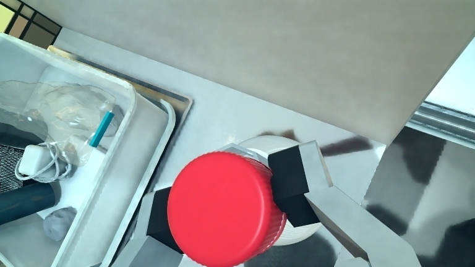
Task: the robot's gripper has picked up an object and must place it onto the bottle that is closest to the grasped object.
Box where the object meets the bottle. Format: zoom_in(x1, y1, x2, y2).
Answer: zoom_in(150, 57, 360, 267)
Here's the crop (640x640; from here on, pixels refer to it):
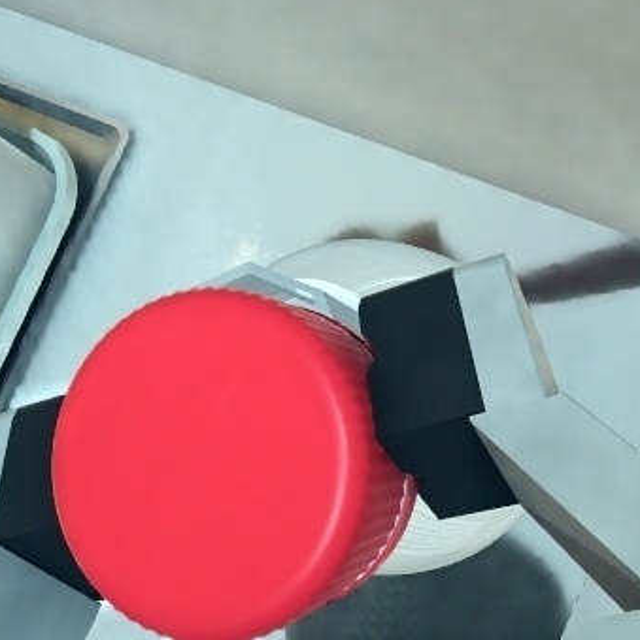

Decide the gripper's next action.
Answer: Move the object 9 mm toward the top of the picture and 7 mm away from the viewer. Then push it straight on.

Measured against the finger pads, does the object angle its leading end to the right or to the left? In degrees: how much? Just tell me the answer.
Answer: 2° left
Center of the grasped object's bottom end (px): (276, 452)
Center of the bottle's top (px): (244, 370)
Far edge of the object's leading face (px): (148, 433)
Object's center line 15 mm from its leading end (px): (222, 456)
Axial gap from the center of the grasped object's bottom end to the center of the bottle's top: 4 mm
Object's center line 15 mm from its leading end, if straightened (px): (222, 452)
